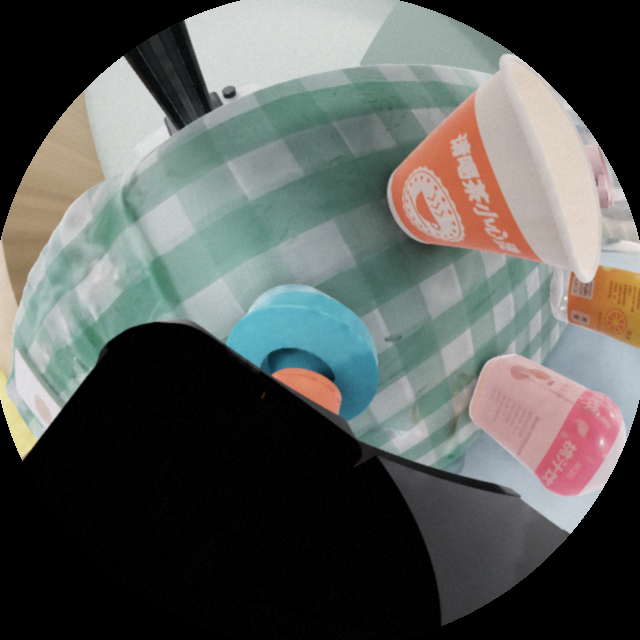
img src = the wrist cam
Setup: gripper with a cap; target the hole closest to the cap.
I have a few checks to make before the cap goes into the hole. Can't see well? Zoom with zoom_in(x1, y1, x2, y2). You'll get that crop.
zoom_in(200, 300, 370, 470)
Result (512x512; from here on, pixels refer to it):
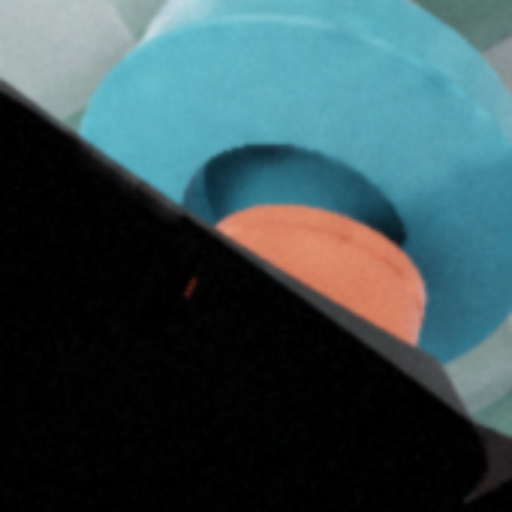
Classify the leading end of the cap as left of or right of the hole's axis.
Right
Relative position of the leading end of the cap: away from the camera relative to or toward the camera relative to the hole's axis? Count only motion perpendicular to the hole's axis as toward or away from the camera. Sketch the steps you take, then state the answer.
Leading end at [311, 286], hole at [290, 241]
Gap along the axis ≈ 3.5 mm
Pushed straight in, it lands at [316, 270]
Its miss has a component of 19.3 px away from the camera
Scale that way ≈ 4.73 px/mm
Offset = 19.3 / 4.73 = 4.1 mm
So: Away
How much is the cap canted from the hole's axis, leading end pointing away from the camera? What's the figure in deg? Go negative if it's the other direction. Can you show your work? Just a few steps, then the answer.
Leading end at [311, 286]
10 mm back along its center line: [294, 341]
If it were straight, that would be at [295, 337]
The difference has a component of 4.3 px away from the camera
At about 4.43 px/mm, that's 4.3 / 4.43 = 1.0 mm
Its tail end leans asin(1.0 / 10) = 6° that way, so its leading end points toward the camera
So: -6
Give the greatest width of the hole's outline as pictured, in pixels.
234
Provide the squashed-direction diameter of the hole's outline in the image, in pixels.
166
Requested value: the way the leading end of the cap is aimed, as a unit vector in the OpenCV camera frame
[0.18, -0.53, 0.83]
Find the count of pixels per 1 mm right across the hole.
6.9
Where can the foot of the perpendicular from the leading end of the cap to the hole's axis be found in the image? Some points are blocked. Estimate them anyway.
[284, 257]
